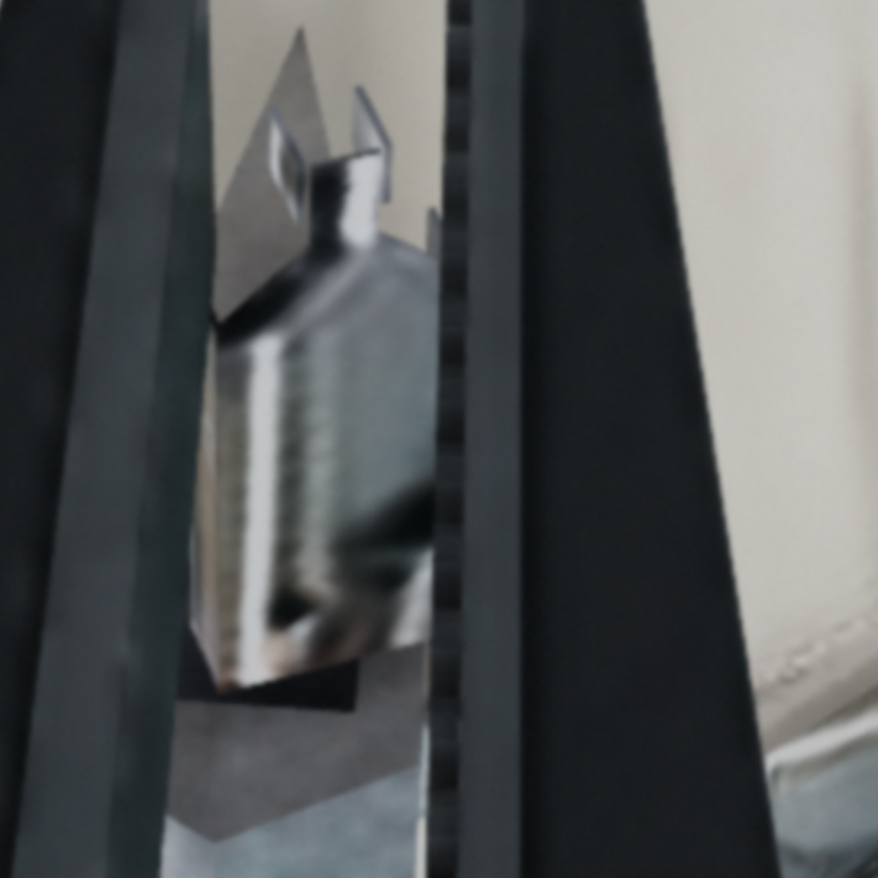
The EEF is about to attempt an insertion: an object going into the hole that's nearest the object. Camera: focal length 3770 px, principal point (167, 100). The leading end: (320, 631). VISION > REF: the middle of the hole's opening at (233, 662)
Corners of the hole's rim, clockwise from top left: (114, 614), (362, 631), (355, 713), (102, 694)
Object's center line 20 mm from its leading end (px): (325, 359)
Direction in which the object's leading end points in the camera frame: [0.02, 0.73, 0.68]
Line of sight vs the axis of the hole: 38°
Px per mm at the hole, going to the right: 19.7
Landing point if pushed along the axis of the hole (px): (319, 665)

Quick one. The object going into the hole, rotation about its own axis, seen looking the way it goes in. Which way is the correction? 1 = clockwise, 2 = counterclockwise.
1

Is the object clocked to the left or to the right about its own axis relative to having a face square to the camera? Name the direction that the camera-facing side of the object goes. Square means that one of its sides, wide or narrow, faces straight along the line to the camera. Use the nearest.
Right

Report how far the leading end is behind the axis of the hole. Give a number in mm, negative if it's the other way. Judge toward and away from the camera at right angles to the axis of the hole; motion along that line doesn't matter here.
-0.1

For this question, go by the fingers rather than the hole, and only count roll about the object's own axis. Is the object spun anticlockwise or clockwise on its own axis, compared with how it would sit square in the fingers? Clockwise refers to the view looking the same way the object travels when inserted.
Anticlockwise
